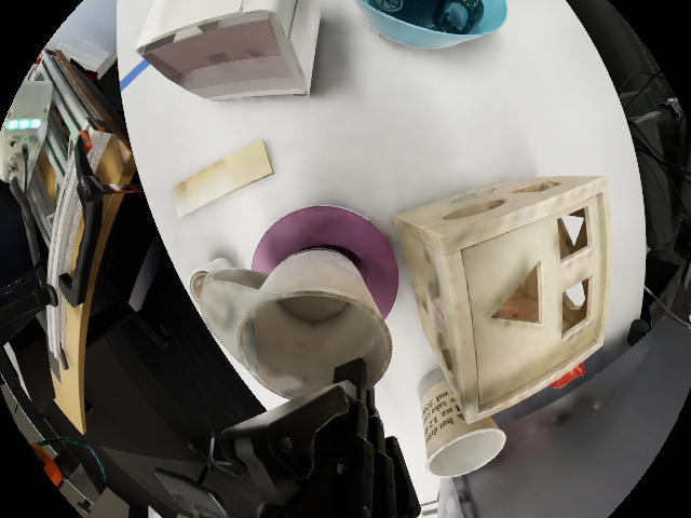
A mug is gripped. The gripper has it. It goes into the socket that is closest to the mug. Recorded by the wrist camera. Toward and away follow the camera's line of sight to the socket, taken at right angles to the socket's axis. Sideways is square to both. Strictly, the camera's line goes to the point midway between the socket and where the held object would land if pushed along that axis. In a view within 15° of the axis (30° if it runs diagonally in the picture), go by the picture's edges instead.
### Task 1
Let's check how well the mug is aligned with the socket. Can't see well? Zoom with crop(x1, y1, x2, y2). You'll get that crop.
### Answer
crop(270, 230, 440, 400)
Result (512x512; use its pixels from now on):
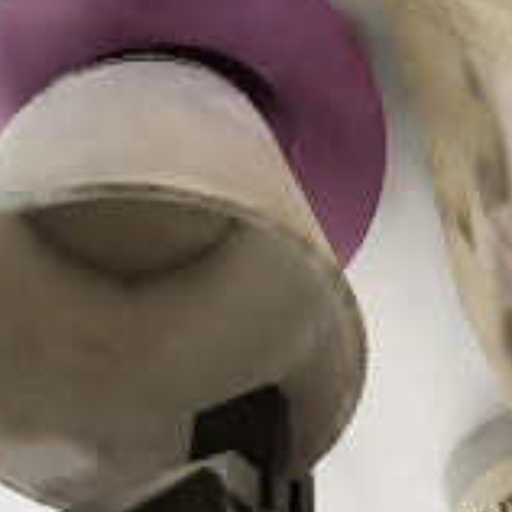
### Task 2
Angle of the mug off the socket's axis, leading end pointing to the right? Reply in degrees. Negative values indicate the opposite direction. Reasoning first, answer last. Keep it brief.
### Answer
Leading end at [133, 171]
50 mm back along its center line: [135, 243]
If it were straight, that would be at [106, 240]
The difference has a component of 28.0 px to the right
At about 4.15 px/mm, that's 28.0 / 4.15 = 6.7 mm
Its tail end leans asin(6.7 / 50) = 8° that way, so its leading end points to the left
=> -8
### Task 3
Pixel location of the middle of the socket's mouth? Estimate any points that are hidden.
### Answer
[158, 160]
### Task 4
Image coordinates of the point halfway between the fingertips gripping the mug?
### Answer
[253, 419]
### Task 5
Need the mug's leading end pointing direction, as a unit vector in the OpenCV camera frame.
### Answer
[-0.12, -0.24, 0.96]
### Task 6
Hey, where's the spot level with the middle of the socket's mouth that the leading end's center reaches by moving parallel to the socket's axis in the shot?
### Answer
[138, 159]
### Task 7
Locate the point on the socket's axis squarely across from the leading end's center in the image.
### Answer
[154, 172]
